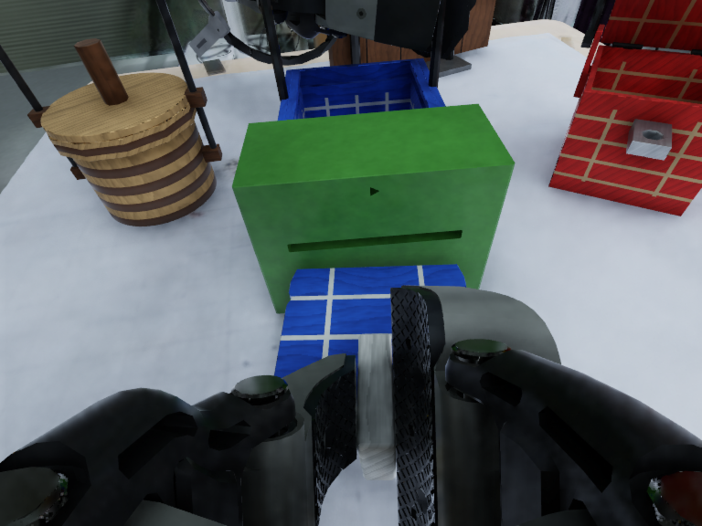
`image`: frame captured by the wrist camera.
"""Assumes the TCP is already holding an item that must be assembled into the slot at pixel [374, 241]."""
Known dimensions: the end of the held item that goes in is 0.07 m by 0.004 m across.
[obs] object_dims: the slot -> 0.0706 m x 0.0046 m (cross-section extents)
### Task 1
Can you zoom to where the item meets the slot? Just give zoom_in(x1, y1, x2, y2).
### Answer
zoom_in(200, 120, 540, 460)
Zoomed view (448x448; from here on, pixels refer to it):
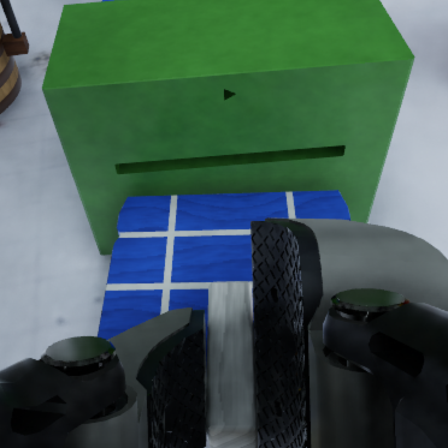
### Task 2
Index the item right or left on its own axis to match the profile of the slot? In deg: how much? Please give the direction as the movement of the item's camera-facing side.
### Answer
right, 1°
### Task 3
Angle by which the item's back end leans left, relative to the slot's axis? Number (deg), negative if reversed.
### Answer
+5
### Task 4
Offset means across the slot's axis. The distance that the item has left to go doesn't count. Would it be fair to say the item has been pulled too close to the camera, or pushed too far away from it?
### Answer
pushed
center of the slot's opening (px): (229, 160)
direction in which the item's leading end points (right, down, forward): [0.03, -0.73, 0.68]
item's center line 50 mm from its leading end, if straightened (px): (250, 344)
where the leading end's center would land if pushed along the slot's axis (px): (229, 185)
